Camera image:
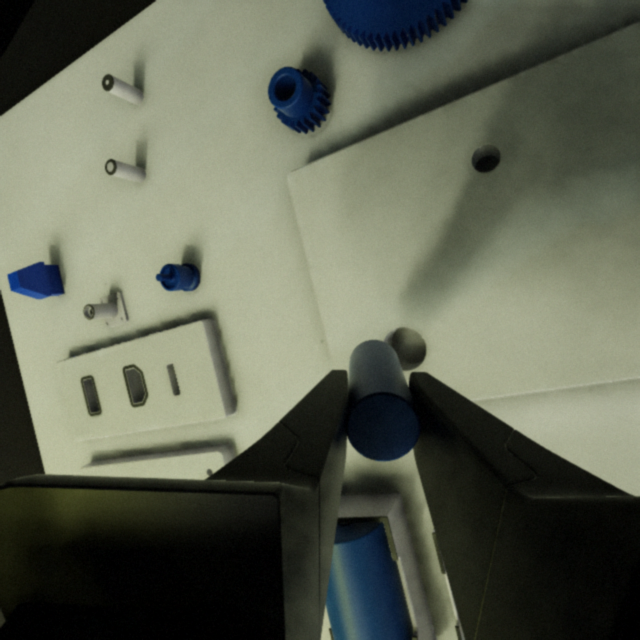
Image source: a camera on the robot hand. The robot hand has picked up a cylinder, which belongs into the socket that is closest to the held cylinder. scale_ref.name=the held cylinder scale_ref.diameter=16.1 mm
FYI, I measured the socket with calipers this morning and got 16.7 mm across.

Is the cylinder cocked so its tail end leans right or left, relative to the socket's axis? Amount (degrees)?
19° right
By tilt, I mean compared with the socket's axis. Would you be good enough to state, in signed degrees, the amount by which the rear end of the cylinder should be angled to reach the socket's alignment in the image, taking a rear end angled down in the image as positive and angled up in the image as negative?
-5°
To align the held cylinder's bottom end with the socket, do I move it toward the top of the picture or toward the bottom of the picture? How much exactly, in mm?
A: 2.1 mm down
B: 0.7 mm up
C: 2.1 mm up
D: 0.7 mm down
B
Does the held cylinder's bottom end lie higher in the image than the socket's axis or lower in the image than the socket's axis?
Lower
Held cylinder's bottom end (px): [373, 363]
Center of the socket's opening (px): [404, 348]
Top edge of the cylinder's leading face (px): [374, 339]
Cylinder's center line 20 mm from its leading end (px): [376, 383]
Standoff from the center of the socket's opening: 27.0 mm
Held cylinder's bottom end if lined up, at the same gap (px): [385, 361]
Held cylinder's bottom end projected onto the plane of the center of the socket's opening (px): [393, 350]
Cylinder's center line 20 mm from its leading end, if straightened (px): [353, 376]
